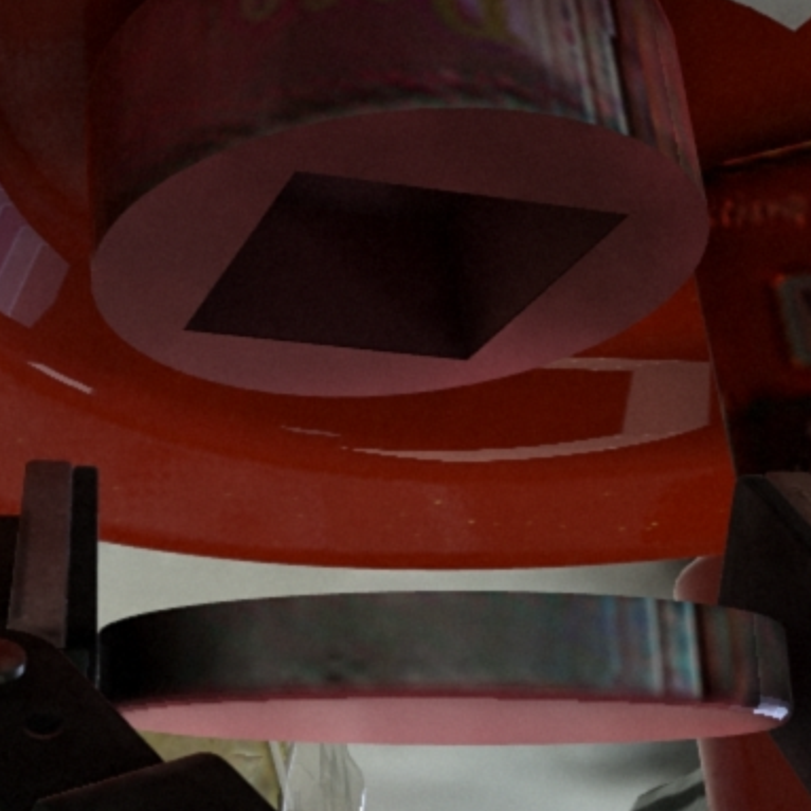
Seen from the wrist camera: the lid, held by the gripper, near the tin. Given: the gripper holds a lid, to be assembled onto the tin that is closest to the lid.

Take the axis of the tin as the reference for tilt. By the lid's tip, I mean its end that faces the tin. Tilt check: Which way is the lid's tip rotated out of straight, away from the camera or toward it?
The tip is rotated 8° toward the camera.
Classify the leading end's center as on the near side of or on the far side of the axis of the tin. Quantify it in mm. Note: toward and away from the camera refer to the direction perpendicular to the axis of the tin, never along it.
Far side, 3.8 mm
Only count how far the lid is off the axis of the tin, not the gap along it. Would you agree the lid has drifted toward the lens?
No
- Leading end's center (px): [426, 639]
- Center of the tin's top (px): [390, 276]
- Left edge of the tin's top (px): [95, 308]
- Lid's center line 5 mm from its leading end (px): [429, 691]
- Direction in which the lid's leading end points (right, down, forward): [0.02, -0.94, 0.34]
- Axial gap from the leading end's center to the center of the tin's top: 38.9 mm
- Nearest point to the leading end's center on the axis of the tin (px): [430, 629]
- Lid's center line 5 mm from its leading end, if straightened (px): [432, 690]
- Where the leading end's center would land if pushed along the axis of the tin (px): [387, 292]
